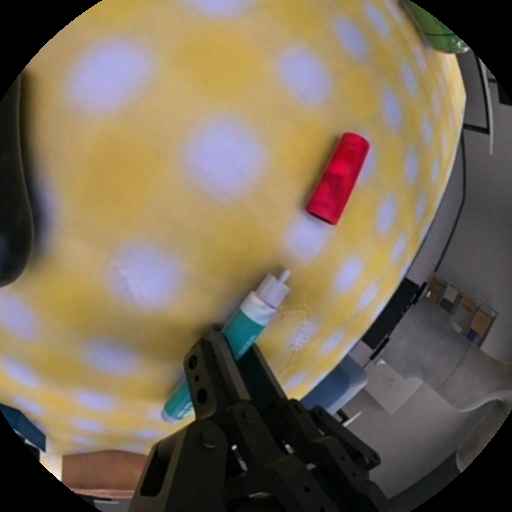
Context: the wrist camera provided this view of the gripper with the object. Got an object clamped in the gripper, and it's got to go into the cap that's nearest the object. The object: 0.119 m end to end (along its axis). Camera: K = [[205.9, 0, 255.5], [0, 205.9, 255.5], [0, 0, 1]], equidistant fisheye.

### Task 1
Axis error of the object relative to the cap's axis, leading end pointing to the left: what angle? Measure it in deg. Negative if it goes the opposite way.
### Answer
-7
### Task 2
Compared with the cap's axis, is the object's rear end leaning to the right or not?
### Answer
no
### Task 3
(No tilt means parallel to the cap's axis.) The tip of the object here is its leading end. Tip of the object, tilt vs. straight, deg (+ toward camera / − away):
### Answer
-13°
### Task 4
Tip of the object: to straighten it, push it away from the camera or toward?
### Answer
Toward
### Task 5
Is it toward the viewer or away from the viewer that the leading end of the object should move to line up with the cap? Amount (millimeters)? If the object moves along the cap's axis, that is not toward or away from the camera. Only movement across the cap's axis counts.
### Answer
Unclear from this view: somewhere between 11 mm toward and 8 mm away. A closer look or another angle would help.
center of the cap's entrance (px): (319, 217)
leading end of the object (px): (289, 268)
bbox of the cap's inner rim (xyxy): [306, 210, 333, 224]
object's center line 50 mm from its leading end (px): (227, 350)
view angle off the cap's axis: 84°
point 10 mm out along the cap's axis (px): (309, 237)
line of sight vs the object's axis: 88°
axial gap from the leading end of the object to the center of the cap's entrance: 27 mm
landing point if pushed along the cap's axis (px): (316, 215)
